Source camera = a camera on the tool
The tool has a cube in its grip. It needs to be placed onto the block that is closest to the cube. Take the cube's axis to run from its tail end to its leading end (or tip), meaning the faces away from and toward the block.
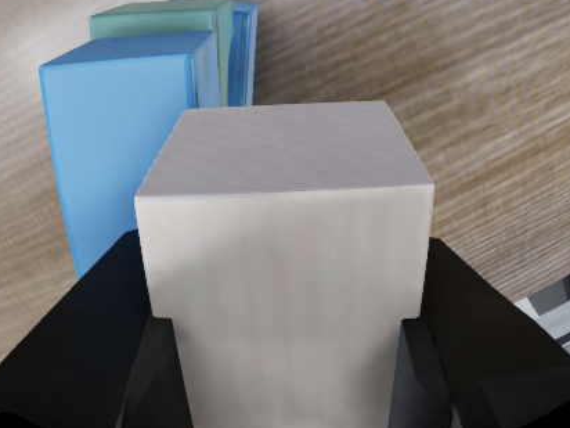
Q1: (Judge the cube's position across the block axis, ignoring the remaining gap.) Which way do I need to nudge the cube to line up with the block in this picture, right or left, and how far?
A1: Left, 29.2 mm

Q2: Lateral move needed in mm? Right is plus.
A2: -29.2 mm
